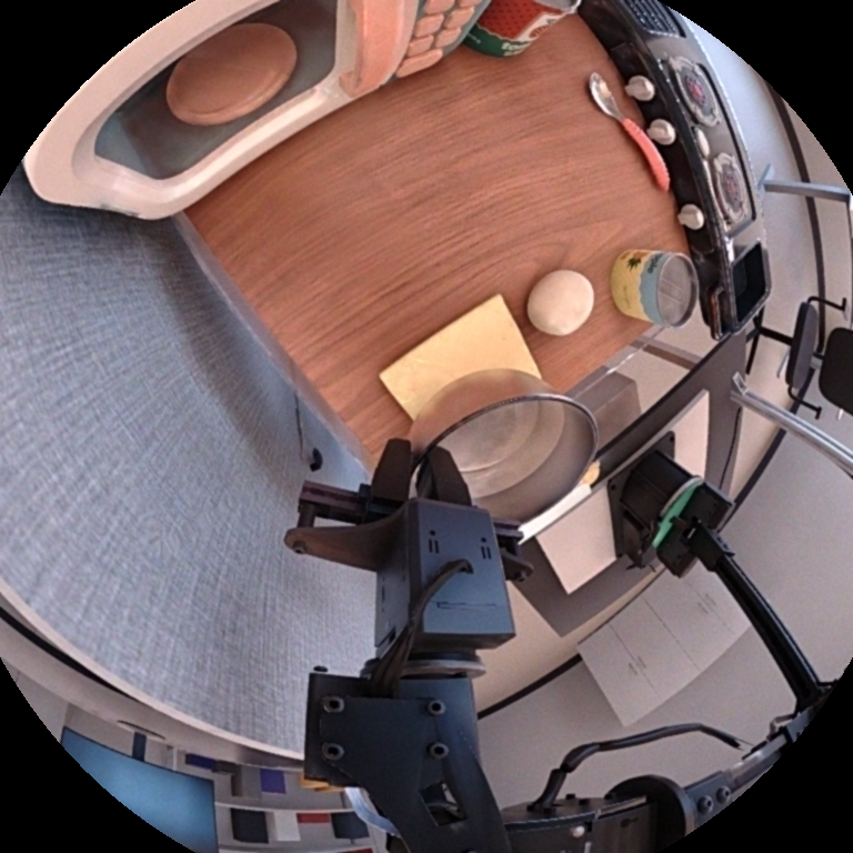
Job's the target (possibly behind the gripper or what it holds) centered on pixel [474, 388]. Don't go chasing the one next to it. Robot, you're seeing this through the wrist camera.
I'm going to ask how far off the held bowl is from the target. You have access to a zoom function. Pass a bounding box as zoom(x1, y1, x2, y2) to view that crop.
zoom(290, 280, 610, 600)
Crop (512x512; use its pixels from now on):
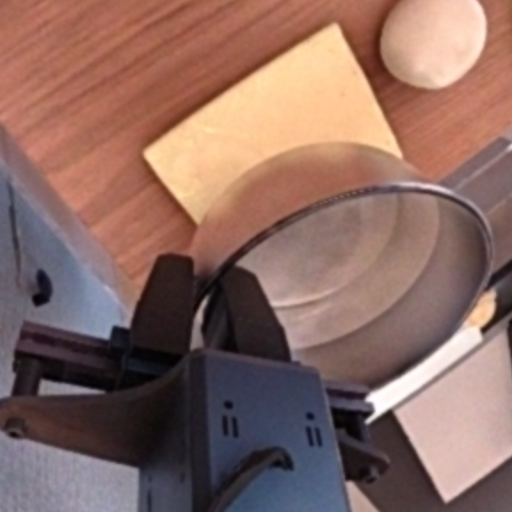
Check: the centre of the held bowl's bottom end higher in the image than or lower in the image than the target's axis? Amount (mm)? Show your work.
Leading end at [304, 234], target at [295, 173]
Gap along the axis ≈ 43.7 mm
Pushed straight on, it lands at [269, 195]
Its miss has a component of 19.5 px toward the bottom of the picture
Scale that way ≈ 1.95 px/mm
Offset = 19.5 / 1.95 = 10.0 mm
=> Lower, 10.0 mm
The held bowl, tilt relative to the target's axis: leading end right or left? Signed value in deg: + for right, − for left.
+2
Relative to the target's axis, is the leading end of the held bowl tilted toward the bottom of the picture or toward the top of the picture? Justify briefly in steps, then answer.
Leading end at [304, 234]
30 mm back along its center line: [330, 287]
If it were straight, that would be at [335, 270]
The difference has a component of 17.4 px toward the bottom of the picture
At about 2.35 px/mm, that's 17.4 / 2.35 = 7.4 mm
Its rear end leans asin(7.4 / 30) = 14° that way, so its leading end points toward the top of the picture
=> Up
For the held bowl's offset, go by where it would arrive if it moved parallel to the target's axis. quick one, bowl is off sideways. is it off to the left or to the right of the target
to the left
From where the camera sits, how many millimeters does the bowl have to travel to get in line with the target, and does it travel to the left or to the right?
12.7 mm, to the right
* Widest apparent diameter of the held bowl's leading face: 209 px
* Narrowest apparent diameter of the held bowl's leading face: 147 px
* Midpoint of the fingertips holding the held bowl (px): [198, 281]
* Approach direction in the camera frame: [-0.24, -0.43, 0.87]
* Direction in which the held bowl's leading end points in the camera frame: [-0.21, -0.64, 0.74]
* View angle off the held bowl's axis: 46 deg
